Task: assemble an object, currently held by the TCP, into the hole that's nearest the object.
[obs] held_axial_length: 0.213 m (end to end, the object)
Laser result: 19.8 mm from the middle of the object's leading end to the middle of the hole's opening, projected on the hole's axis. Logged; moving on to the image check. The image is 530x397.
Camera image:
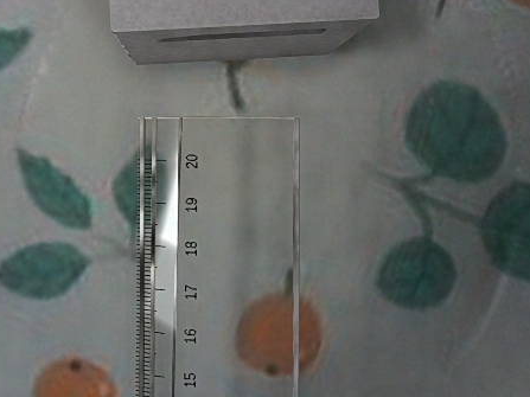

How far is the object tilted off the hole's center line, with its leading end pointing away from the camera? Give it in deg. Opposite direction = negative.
-3
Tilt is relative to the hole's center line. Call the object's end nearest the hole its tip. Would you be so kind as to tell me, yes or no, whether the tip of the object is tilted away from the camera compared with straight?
No
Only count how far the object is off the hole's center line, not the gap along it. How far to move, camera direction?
7.7 mm away from the camera.
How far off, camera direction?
7.7 mm too close to the camera.
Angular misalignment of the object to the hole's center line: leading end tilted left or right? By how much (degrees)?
Right, 4 deg
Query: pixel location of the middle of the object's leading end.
[217, 115]
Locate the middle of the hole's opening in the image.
[241, 35]
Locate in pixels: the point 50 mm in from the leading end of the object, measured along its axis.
[216, 335]
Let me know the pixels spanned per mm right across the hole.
4.1
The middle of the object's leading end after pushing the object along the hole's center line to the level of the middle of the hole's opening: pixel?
[212, 30]
